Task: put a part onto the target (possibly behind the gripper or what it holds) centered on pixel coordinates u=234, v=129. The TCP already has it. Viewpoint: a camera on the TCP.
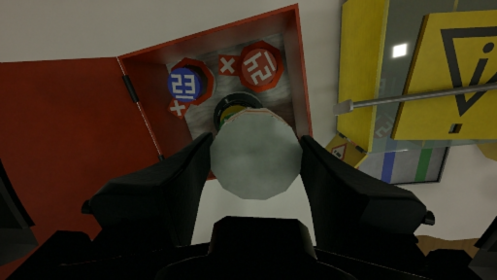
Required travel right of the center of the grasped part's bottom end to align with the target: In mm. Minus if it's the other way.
-22.7

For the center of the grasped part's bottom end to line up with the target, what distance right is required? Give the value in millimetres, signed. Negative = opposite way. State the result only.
-22.7

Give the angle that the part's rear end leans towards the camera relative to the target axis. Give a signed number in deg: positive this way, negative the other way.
+5

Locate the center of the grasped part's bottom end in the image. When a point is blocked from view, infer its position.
[255, 140]

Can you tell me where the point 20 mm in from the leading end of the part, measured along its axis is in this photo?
[255, 147]

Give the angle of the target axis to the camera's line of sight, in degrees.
19

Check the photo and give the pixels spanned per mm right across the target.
1.0

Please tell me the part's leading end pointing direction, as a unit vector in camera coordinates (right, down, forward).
[0.04, -0.27, 0.96]

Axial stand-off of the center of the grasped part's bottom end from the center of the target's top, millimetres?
Unclear at this size: probably 14 to 33 mm. A closer look would settle it.

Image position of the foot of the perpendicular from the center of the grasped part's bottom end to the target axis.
[231, 135]

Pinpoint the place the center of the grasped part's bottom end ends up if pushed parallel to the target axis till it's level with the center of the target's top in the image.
[255, 134]
